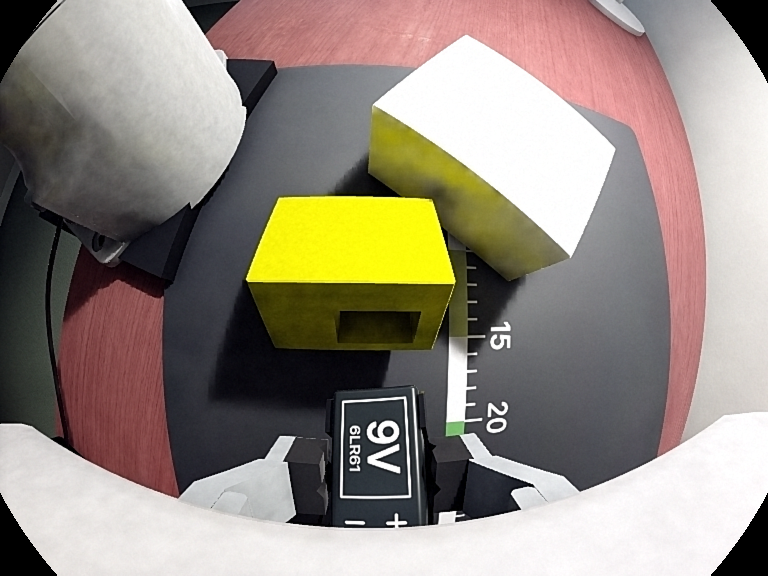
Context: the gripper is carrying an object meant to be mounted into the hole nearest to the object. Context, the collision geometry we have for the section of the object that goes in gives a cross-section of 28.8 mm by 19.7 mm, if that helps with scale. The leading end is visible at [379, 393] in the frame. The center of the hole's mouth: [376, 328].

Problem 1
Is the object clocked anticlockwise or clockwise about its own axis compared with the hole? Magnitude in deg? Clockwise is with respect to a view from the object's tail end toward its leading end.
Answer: Anticlockwise, 13 degrees
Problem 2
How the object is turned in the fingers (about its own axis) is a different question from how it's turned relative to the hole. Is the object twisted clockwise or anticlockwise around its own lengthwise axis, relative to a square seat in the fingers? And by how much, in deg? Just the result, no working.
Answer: Anticlockwise, 11 degrees
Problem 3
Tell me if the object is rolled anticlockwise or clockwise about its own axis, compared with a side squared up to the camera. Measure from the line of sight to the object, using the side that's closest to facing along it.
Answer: Anticlockwise
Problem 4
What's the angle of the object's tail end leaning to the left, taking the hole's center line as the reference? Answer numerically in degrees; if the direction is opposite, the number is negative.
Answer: 1
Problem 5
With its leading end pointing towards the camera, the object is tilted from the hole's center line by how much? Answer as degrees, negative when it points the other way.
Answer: 3
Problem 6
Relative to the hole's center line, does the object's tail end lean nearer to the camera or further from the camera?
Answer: Further
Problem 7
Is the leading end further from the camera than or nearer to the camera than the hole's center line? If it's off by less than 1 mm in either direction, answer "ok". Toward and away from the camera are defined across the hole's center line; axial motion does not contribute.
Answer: ok
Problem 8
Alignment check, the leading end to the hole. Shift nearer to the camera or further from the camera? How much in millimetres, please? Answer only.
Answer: Further, 0.1 mm
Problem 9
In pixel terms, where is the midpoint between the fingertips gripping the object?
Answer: [377, 456]
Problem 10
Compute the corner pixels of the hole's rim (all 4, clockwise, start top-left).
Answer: [333, 310], [421, 311], [413, 343], [337, 343]
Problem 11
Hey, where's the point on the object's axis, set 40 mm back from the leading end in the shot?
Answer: [382, 517]
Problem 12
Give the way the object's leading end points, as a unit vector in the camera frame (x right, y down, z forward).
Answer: [-0.02, -0.78, 0.63]
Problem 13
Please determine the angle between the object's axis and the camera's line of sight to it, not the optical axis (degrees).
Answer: 71 degrees
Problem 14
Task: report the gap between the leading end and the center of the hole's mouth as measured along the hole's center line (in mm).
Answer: 26.0 mm
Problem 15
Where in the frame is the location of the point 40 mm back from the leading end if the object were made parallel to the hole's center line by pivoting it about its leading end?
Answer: [384, 517]
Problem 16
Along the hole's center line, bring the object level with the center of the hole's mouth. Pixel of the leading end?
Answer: [377, 328]
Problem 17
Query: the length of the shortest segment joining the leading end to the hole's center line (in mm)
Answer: 0.5 mm
